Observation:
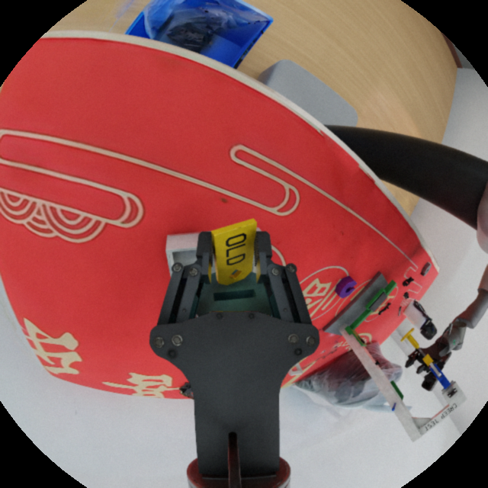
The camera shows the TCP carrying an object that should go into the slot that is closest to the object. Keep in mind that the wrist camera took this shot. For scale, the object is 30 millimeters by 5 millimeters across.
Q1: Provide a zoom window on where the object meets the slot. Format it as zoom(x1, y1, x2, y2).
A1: zoom(170, 200, 300, 330)
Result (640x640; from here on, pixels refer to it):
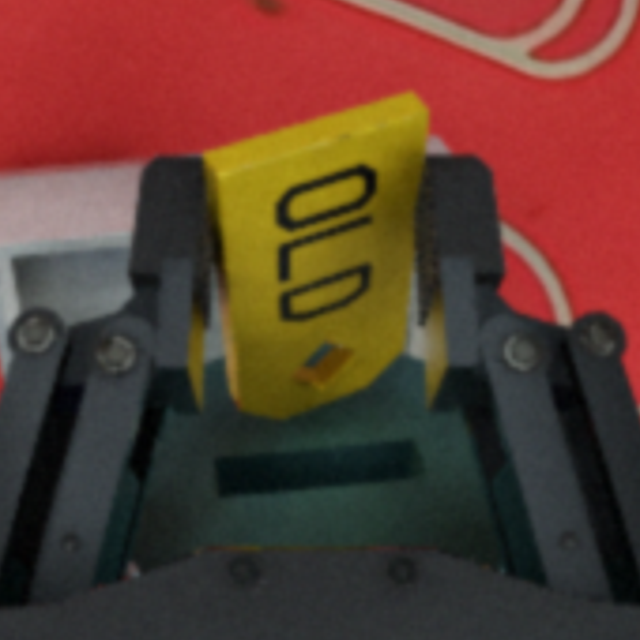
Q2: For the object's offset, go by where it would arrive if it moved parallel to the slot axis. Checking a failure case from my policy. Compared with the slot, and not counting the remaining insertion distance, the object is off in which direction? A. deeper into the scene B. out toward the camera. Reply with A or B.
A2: A
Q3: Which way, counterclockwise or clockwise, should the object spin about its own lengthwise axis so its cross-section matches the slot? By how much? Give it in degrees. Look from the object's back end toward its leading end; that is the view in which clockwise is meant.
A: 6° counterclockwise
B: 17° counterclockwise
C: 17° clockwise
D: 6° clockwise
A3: C
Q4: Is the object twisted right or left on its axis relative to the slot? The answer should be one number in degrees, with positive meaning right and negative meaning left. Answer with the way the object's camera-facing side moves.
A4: 17
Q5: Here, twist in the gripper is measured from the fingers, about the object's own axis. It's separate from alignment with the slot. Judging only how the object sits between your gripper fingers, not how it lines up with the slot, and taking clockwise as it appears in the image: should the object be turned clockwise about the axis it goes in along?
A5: Yes
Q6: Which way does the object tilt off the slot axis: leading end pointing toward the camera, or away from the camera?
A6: away
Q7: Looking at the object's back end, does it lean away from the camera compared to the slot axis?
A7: no
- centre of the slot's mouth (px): (319, 468)
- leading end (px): (318, 393)
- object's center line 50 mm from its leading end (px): (319, 181)
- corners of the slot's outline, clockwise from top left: (213, 458), (415, 438), (427, 476), (217, 497)
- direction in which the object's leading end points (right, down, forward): [-0.04, 0.70, 0.71]
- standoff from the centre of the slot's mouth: 4 mm
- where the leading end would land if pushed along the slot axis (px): (318, 411)
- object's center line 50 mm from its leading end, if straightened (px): (320, 131)
